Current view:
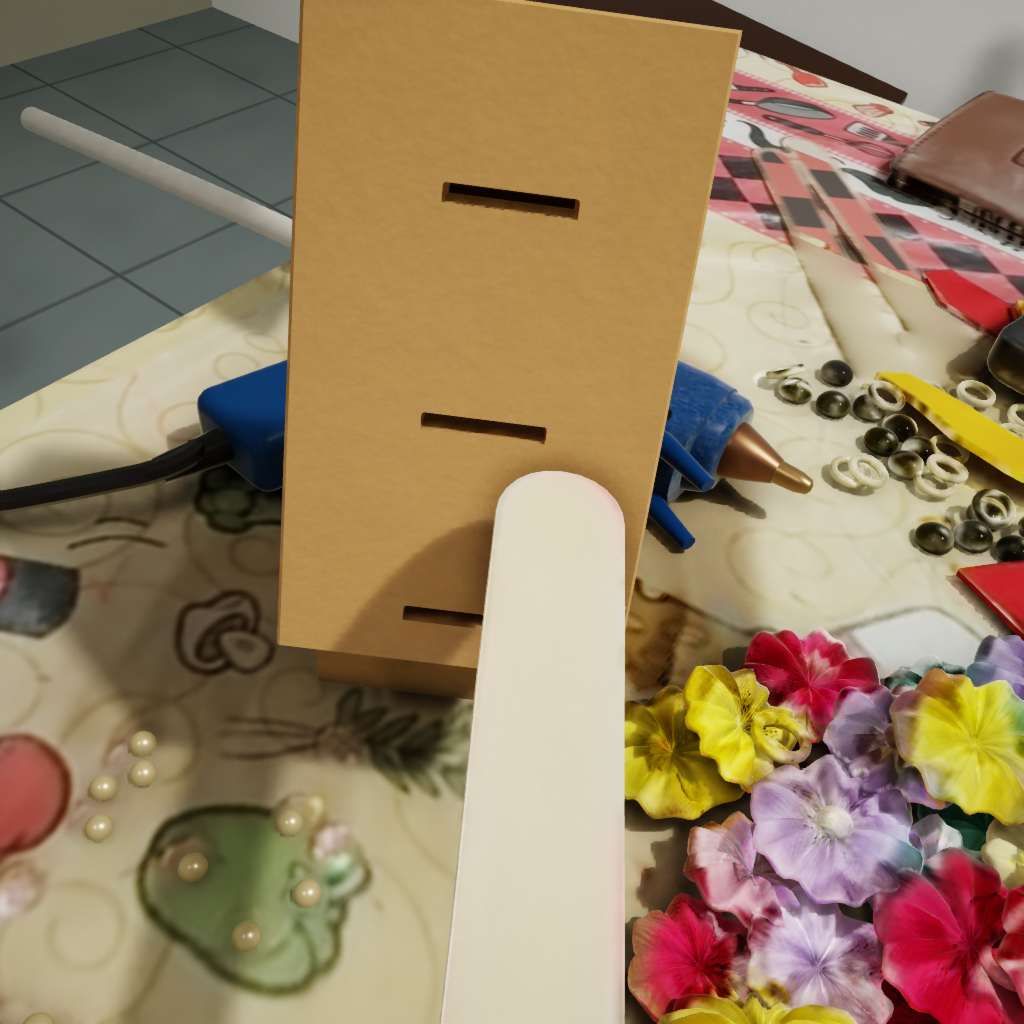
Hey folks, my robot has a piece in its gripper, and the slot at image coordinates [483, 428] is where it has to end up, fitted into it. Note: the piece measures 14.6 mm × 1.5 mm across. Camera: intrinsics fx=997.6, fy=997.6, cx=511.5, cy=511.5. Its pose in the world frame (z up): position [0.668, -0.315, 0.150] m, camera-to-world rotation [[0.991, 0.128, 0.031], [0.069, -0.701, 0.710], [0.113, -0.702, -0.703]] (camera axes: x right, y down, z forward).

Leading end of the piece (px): (562, 474)
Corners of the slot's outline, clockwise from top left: (421, 411), (547, 427), (544, 444), (419, 428)
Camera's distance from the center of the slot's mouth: 12.1 cm

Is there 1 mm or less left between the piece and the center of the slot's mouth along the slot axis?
No
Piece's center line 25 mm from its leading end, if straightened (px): (569, 571)

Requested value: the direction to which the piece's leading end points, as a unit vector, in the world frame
[0.00, 1.00, 0.08]

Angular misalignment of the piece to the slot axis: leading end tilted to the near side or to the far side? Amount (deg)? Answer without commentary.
26 degrees to the near side

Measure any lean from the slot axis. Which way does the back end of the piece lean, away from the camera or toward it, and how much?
Away from the camera, 26 degrees.

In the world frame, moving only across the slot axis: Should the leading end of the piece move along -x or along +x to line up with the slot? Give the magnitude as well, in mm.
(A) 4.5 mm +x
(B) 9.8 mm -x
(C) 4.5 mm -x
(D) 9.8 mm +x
B

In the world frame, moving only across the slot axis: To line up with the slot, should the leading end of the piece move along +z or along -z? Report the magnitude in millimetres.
2.2 mm +z

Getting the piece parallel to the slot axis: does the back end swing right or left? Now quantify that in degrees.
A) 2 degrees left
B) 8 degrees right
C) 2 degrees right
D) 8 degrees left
C

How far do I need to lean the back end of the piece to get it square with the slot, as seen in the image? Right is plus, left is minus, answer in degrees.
2°

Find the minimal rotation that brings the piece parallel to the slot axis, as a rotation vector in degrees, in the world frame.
[-26, 0, 0]

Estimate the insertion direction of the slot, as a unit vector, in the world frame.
[0.00, 0.93, -0.37]

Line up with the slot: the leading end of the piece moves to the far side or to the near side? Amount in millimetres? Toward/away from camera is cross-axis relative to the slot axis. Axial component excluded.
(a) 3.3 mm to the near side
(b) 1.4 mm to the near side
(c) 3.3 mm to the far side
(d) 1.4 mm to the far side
a

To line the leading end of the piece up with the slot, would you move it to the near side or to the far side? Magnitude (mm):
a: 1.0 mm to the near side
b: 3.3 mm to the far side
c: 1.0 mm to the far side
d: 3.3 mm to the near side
d
